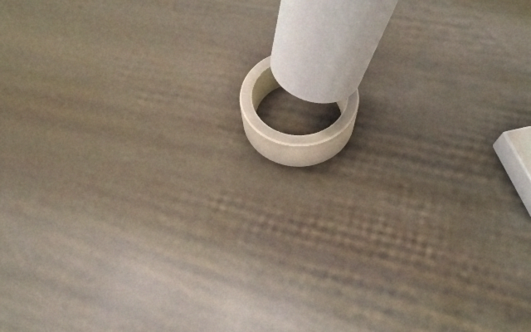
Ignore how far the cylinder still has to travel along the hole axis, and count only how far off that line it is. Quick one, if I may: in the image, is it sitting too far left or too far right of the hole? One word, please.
right
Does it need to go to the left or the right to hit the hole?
left
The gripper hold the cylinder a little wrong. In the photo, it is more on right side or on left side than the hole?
Right side
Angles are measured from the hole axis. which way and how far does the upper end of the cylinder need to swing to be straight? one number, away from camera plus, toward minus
-4°
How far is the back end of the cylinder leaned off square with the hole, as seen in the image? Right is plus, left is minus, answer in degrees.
9°
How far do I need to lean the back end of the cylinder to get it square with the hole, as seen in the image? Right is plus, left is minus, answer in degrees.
-9°
